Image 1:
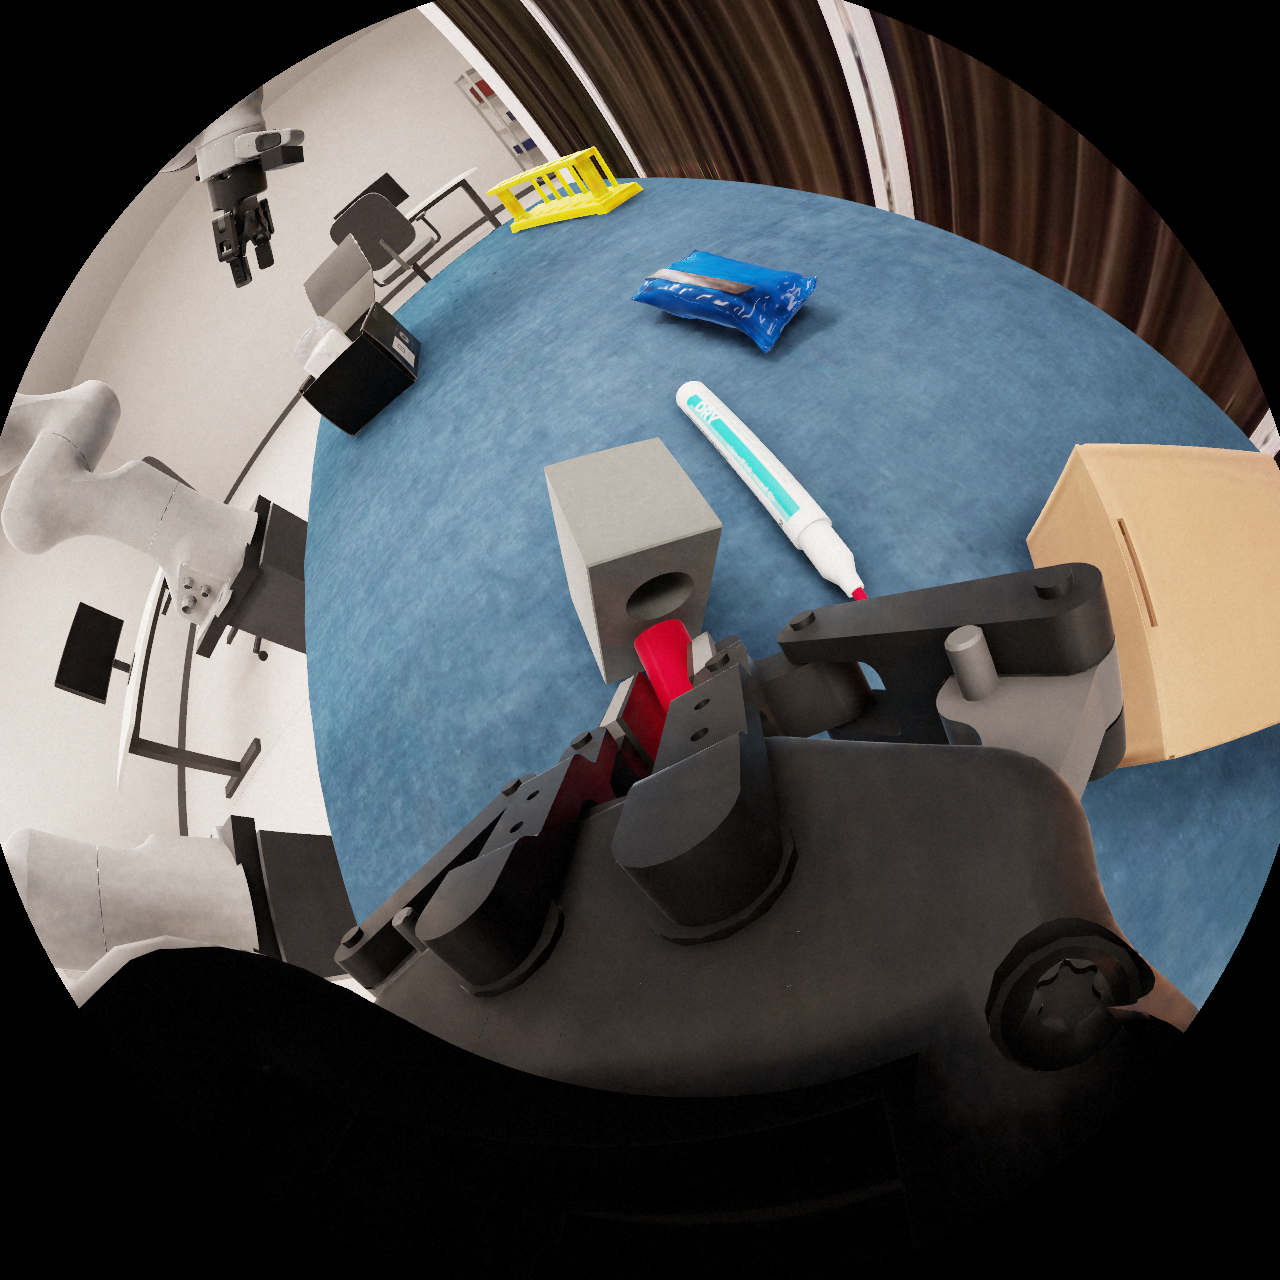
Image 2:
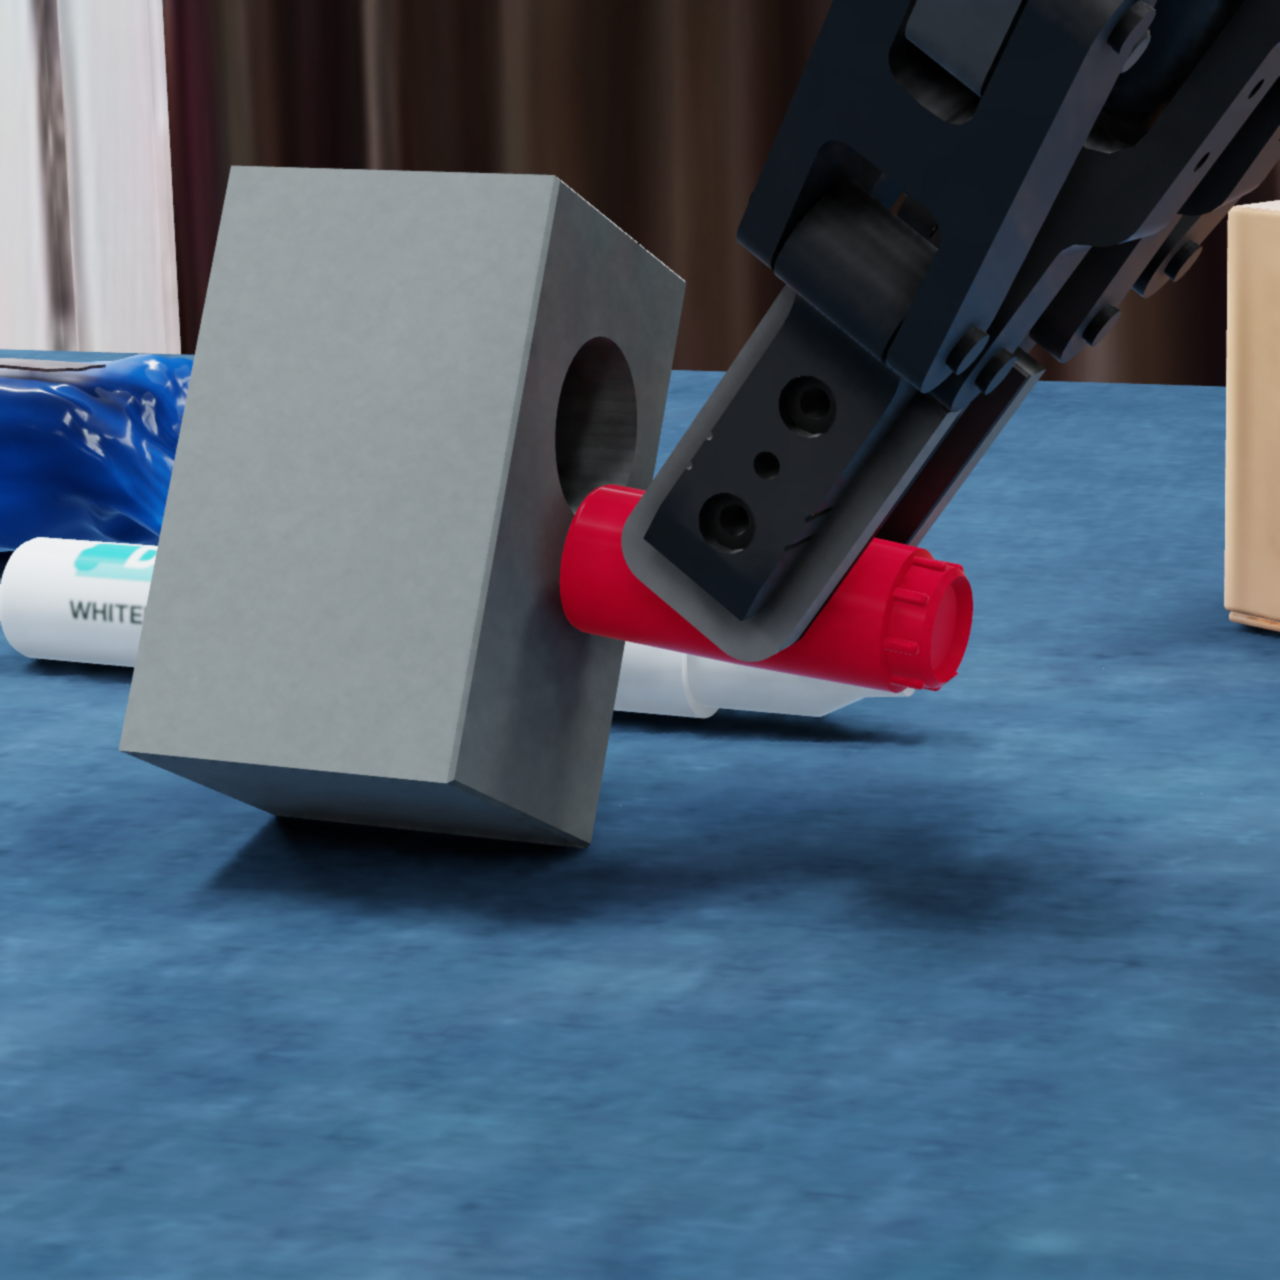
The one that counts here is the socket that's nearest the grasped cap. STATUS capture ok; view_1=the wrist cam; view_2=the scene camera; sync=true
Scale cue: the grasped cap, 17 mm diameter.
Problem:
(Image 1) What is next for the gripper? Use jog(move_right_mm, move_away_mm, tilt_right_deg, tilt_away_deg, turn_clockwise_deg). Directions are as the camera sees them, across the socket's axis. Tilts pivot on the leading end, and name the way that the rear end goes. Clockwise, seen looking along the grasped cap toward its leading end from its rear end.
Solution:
jog(5.6, -14.2, 0, -6, 0)
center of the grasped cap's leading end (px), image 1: (658, 634)
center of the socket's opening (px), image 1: (660, 597)
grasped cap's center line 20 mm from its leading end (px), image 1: (685, 690)
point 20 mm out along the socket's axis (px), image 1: (689, 653)
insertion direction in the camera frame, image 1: [-0.38, -0.80, 0.46]
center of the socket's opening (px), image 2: (596, 430)
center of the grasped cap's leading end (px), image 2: (593, 557)
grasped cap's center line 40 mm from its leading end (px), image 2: (920, 622)
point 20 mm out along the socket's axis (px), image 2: (757, 439)
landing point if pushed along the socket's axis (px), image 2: (569, 555)
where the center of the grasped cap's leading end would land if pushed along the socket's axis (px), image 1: (654, 626)
